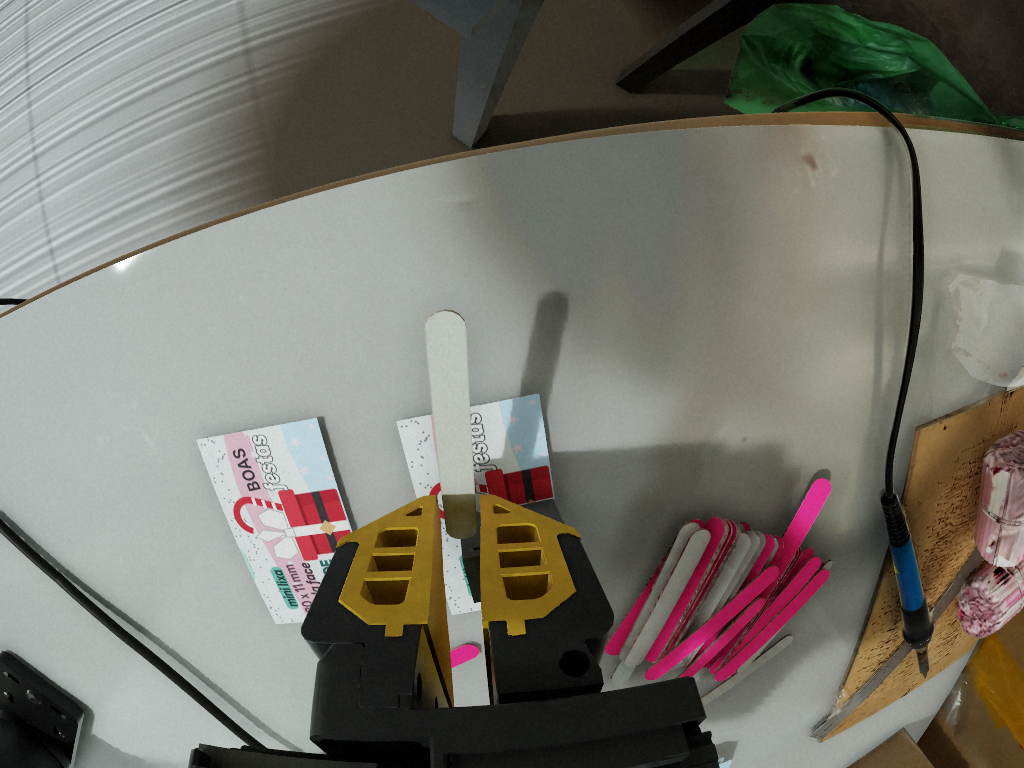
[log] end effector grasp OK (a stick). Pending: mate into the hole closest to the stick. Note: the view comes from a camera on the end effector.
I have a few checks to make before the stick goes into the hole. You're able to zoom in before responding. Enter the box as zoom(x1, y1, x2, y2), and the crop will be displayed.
zoom(380, 420, 540, 580)
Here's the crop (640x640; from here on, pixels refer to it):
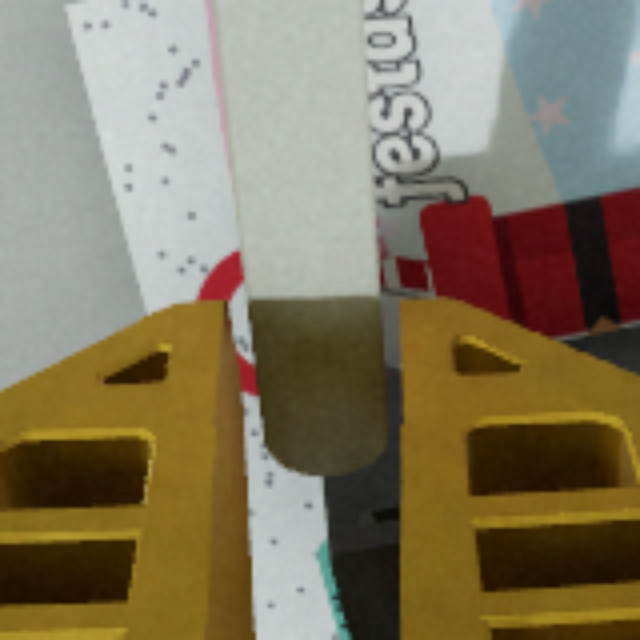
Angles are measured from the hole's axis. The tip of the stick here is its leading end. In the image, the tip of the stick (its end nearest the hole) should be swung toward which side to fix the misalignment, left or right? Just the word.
right
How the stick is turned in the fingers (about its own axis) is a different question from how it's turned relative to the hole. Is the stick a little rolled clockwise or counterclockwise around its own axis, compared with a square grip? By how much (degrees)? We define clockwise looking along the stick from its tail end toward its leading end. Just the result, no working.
counterclockwise, 2°
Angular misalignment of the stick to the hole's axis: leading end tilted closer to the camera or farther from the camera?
farther
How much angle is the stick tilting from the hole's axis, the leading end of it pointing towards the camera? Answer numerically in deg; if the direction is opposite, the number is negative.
-16
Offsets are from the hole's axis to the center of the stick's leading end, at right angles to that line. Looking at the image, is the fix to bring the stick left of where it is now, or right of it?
The fix is to bring it right.
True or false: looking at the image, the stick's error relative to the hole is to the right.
False
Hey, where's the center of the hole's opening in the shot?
[436, 505]
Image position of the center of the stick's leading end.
[330, 472]
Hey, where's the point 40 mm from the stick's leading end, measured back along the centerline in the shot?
[296, 101]
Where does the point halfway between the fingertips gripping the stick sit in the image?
[321, 358]
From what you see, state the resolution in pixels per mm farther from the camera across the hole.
6.8
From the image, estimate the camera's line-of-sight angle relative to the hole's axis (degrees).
55°
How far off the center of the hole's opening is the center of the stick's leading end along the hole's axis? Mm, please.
5.4 mm
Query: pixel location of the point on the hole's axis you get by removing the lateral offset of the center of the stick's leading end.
[424, 453]
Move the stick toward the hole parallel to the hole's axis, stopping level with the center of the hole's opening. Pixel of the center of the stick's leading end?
[343, 523]
